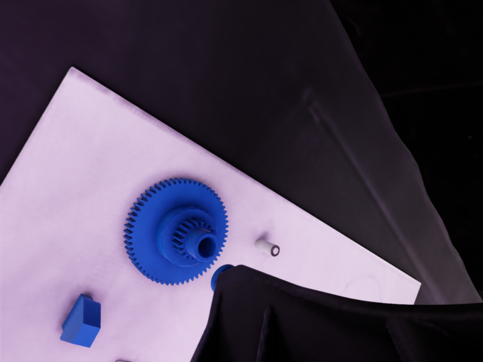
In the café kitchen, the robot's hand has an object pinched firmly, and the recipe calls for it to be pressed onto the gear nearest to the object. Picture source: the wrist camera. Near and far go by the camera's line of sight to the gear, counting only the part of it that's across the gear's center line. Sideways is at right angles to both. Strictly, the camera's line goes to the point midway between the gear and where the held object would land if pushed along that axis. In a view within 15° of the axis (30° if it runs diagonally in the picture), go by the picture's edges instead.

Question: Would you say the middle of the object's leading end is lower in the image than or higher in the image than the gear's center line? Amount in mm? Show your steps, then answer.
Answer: Leading end at [224, 279], gear at [207, 247]
Gap along the axis ≈ 23.4 mm
Pushed straight on, it lands at [200, 263]
Its miss has a component of 17.2 px toward the bottom of the picture
Scale that way ≈ 2.05 px/mm
Offset = 17.2 / 2.05 = 8.4 mm
So: 8.4 mm lower
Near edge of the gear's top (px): [196, 240]
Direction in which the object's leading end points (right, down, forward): [-0.54, -0.14, 0.83]
